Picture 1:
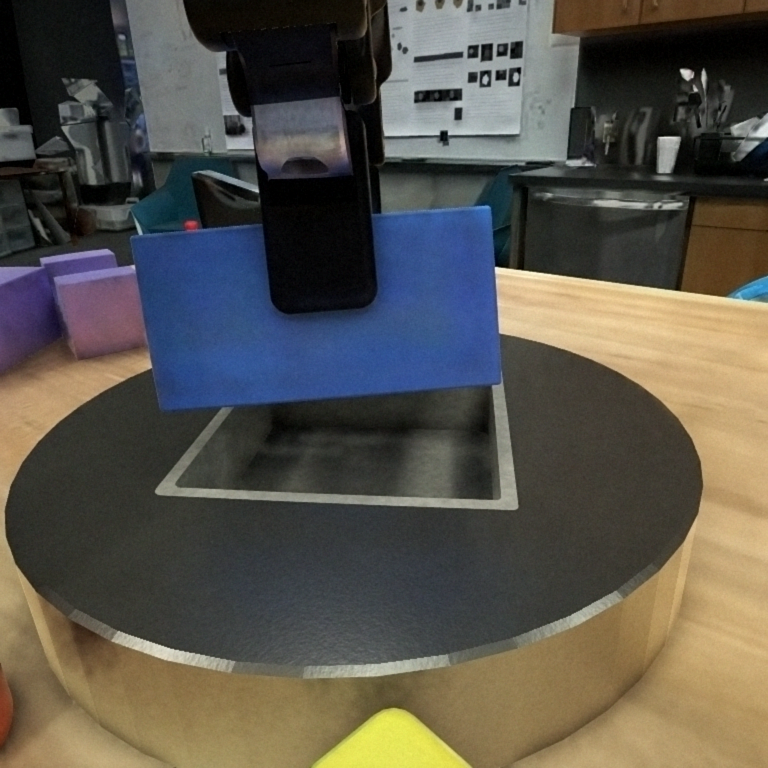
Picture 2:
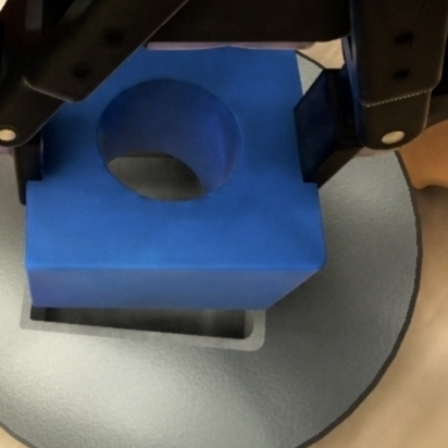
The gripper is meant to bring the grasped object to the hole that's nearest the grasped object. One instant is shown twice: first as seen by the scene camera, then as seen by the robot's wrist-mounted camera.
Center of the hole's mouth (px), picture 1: [357, 418]
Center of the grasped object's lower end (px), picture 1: [342, 366]
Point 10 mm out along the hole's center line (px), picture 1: [355, 386]
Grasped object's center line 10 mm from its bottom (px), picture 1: [338, 330]
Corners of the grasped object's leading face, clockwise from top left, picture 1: [155, 413], [240, 354], [465, 335], [503, 385]
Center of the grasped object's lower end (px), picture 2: [147, 199]
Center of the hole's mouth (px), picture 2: [144, 224]
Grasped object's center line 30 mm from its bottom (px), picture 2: [163, 152]
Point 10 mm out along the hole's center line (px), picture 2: [143, 215]
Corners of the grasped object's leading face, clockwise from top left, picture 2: [37, 104], [248, 103], [275, 310], [31, 307]
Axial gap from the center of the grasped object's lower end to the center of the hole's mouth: 15.3 mm
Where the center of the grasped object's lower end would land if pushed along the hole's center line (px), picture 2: [148, 215]
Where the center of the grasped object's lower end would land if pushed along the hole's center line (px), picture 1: [345, 416]

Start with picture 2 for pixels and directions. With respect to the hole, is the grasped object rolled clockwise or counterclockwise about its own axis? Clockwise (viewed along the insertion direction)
Counterclockwise

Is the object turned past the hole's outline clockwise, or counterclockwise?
counterclockwise

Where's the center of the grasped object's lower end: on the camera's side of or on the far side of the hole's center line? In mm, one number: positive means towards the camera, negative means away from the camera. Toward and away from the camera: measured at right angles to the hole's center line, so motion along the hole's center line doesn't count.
-3.4

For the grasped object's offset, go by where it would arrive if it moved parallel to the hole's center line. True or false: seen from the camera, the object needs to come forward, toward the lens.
True

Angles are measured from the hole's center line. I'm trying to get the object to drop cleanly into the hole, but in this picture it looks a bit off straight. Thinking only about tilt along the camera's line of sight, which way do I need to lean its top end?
Toward the camera

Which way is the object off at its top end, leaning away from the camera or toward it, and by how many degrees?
Away from the camera, 3°

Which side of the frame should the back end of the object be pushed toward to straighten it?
Left

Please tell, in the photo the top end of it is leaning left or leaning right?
right

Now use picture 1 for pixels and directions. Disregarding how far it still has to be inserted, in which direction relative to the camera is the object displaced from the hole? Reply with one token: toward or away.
away

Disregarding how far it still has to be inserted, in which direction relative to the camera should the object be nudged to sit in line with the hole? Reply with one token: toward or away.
toward
